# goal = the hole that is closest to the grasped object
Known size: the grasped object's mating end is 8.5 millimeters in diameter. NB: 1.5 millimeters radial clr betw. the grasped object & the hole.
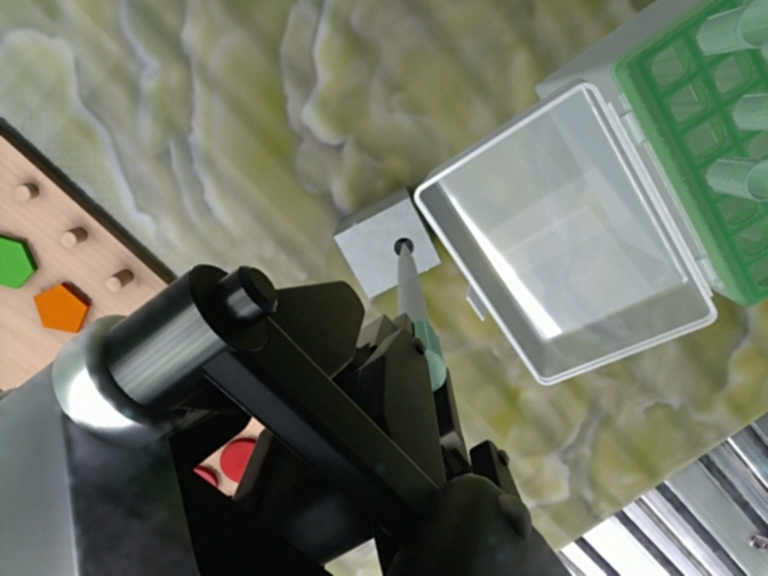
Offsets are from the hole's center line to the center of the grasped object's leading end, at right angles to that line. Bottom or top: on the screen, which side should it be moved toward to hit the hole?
bottom
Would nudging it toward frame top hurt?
Yes
